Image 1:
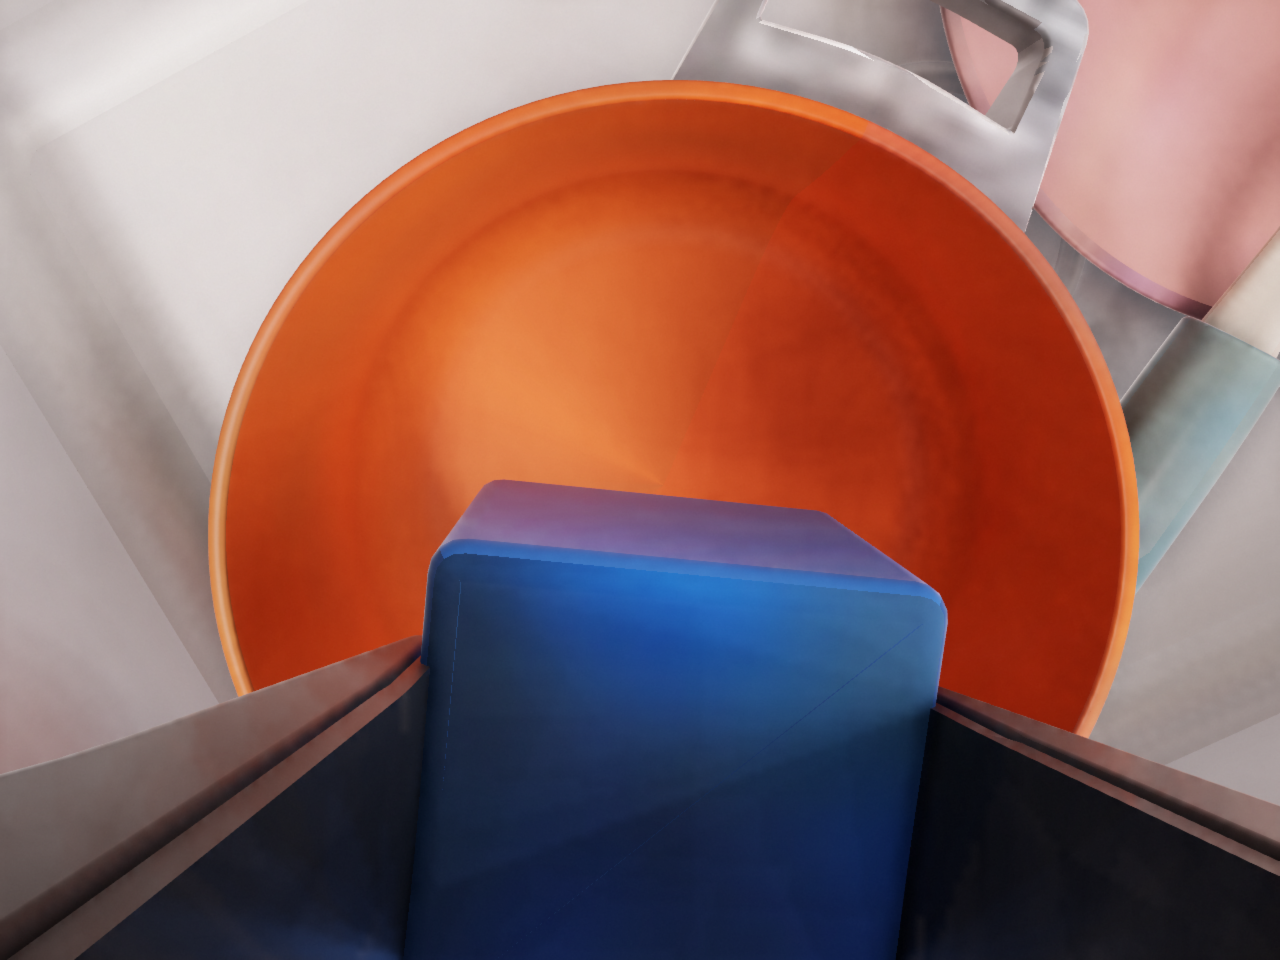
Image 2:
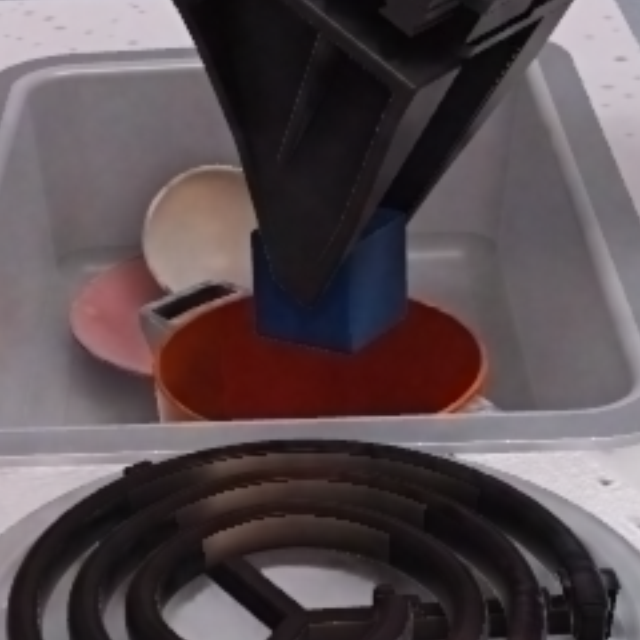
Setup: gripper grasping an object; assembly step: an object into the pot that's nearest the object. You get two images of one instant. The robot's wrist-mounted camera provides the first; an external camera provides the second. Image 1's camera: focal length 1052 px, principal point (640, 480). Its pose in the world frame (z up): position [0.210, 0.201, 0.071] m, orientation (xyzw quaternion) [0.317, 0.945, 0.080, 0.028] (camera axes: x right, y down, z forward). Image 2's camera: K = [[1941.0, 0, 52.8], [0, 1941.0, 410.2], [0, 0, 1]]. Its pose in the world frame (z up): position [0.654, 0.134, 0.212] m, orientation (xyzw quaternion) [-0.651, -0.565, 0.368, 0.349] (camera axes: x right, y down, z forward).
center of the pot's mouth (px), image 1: (673, 568)
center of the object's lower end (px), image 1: (641, 665)
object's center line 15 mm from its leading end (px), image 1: (652, 733)
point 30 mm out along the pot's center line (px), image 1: (687, 689)
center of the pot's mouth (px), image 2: (318, 357)
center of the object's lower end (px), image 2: (331, 327)
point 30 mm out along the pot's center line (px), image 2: (316, 250)
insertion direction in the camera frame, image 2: [0.08, 0.87, 0.49]
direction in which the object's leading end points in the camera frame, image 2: [0.09, 0.90, 0.43]
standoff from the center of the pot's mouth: 11 mm
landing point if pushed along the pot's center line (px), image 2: (332, 366)
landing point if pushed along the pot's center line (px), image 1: (641, 623)

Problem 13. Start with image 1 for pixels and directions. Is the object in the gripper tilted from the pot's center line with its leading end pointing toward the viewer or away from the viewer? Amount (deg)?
away, 2°

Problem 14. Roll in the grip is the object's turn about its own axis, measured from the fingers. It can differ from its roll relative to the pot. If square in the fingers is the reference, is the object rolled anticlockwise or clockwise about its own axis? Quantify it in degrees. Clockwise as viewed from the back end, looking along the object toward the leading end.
0°

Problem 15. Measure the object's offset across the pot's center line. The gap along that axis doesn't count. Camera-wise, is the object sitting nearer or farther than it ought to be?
farther

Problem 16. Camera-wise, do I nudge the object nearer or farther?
nearer

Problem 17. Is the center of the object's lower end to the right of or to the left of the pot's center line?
left

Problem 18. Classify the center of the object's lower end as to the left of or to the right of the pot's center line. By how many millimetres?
left, 3 mm

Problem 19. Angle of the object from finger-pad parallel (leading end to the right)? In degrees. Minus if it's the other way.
0

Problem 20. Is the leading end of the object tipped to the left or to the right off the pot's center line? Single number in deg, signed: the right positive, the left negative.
-3

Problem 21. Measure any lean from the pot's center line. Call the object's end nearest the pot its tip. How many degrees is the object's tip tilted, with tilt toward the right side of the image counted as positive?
-3°
